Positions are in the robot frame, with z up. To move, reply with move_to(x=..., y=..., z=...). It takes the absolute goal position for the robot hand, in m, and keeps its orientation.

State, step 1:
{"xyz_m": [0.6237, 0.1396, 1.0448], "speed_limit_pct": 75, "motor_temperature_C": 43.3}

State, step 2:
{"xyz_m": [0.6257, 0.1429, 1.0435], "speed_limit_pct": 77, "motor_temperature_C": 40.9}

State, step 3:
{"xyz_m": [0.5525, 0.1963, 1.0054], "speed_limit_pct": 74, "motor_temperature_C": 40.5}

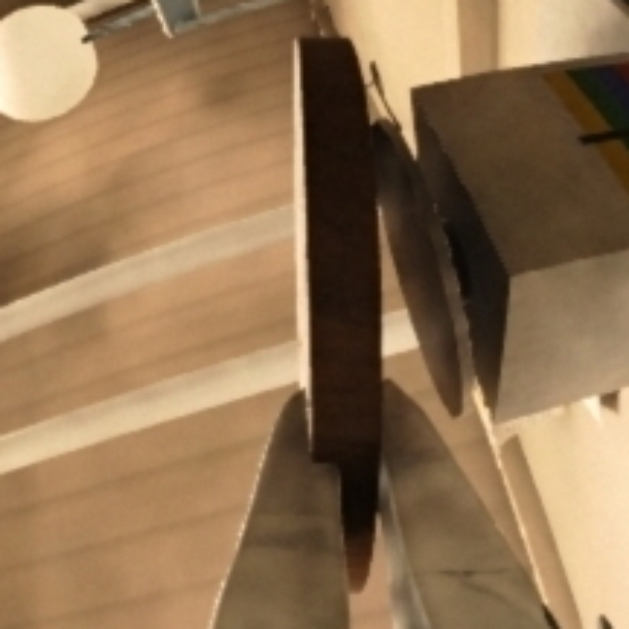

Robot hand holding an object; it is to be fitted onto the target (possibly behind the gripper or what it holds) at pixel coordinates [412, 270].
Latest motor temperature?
40.5 C
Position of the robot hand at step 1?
[0.6237, 0.1396, 1.0448]
